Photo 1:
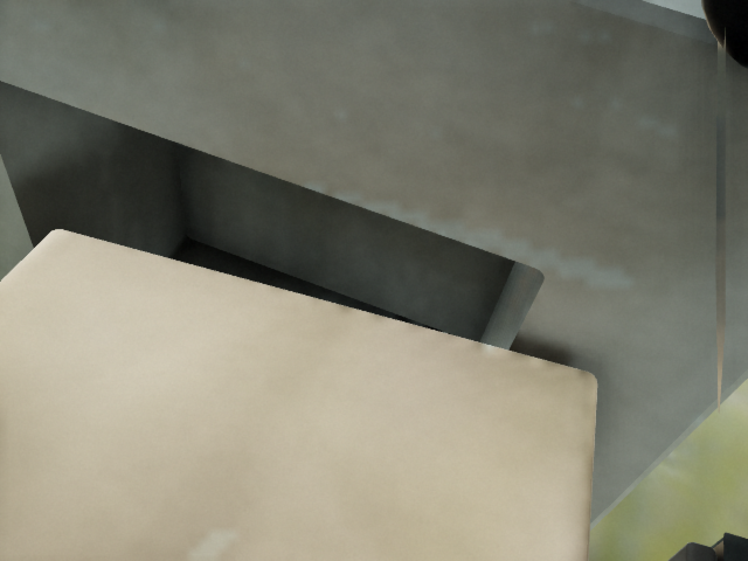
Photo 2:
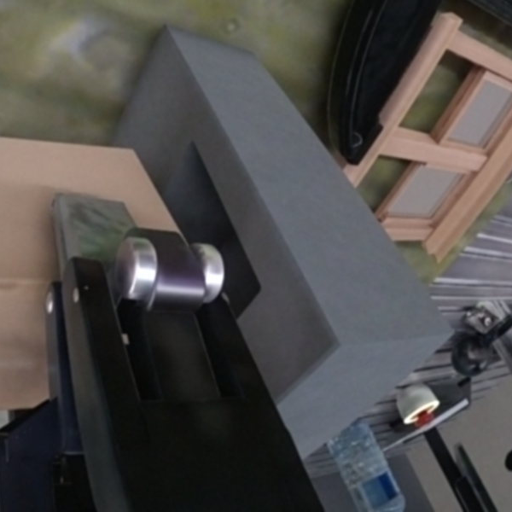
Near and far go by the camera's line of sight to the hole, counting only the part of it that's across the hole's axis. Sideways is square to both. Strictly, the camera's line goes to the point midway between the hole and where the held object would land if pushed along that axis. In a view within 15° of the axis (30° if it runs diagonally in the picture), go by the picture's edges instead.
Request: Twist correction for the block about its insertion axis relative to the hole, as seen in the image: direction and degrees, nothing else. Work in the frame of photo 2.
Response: clockwise 4°
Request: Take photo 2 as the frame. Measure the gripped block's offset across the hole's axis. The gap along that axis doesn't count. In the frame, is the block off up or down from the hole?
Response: down
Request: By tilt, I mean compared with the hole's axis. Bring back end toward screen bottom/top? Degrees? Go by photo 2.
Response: Toward screen top, 7°
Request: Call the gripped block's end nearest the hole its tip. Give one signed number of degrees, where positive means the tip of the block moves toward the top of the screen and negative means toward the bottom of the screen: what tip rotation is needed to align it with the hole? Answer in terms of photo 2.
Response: -7
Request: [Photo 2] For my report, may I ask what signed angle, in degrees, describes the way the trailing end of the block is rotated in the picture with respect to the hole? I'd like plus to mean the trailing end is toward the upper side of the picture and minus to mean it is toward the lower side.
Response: -7°
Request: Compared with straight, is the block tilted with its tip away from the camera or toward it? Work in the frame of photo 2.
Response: It's tilted with its tip away from the camera.
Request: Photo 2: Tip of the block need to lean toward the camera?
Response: Yes
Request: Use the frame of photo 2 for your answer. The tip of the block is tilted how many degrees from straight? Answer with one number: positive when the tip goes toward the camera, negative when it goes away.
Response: -2°
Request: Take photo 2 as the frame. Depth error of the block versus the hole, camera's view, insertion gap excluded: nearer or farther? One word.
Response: farther
